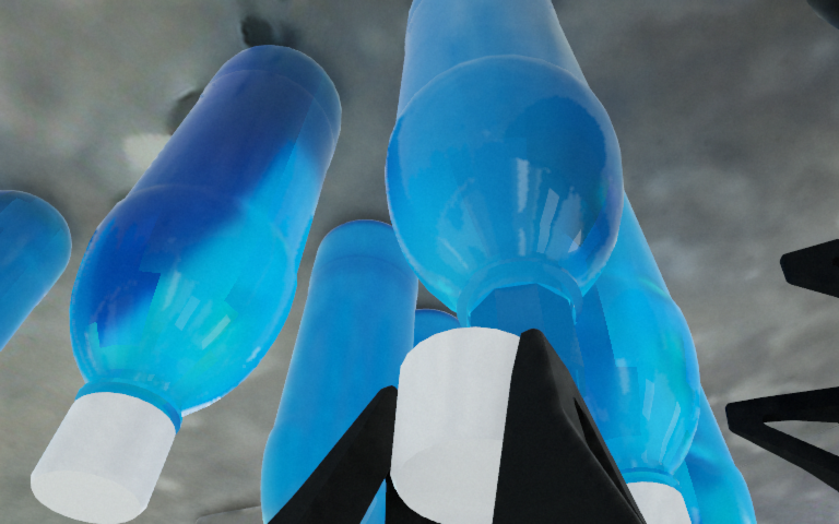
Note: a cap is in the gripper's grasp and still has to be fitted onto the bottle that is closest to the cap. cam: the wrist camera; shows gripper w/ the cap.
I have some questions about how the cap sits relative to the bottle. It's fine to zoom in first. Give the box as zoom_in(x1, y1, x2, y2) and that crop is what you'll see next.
zoom_in(270, 114, 680, 524)
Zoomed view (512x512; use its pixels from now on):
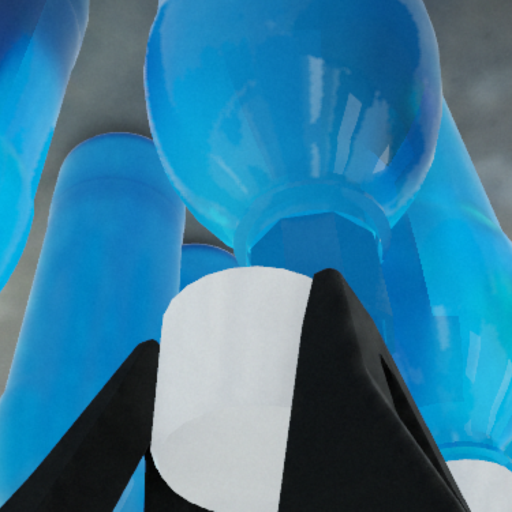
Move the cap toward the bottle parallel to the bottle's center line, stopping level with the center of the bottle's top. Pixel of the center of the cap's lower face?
(253, 312)
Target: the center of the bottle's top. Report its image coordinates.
(325, 342)
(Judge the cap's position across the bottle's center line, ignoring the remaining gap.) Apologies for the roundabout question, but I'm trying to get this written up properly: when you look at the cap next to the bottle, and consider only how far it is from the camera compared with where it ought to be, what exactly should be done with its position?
Move it farther from the camera
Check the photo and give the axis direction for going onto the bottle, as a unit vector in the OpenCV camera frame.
[0.03, -0.64, 0.77]
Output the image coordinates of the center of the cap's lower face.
(254, 333)
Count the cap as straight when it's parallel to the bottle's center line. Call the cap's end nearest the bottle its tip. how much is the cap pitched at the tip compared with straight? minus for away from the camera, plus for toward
-2°
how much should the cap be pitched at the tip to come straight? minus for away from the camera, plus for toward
+2°
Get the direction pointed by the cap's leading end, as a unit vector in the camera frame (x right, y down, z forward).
[0.04, -0.62, 0.79]
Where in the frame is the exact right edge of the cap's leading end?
(349, 326)
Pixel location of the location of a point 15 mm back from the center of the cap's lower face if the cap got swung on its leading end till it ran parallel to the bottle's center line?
(258, 412)
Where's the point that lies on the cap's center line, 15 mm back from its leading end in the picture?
(257, 410)
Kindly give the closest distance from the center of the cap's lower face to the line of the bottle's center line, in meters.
0.0151
